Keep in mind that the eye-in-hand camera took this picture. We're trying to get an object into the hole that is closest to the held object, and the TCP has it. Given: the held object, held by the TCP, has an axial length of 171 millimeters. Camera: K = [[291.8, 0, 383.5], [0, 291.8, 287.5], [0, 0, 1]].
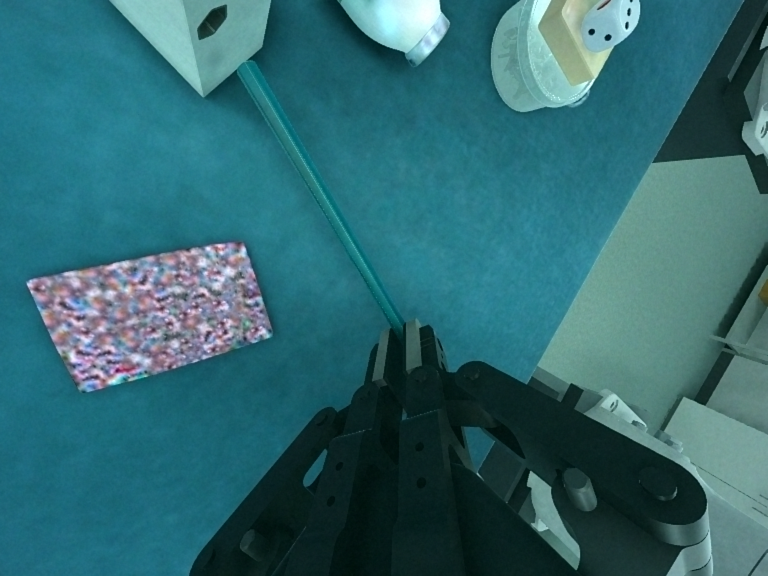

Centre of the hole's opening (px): [212, 22]
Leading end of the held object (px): [244, 65]
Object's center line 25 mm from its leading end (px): [288, 138]
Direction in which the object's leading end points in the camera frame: [-0.46, -0.80, -0.38]
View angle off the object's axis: 71°
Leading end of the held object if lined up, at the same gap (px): [241, 56]
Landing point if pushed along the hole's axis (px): [219, 35]
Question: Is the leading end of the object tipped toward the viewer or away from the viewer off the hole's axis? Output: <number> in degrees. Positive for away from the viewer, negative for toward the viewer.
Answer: +7
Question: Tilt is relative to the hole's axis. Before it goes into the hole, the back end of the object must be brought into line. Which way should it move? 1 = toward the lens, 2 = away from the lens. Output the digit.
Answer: 2
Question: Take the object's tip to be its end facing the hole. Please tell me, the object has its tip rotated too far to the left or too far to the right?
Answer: Too far to the right.
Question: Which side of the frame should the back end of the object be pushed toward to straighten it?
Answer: Right
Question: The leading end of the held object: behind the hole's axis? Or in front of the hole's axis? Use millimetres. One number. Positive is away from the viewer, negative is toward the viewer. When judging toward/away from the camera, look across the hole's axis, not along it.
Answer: +9.7
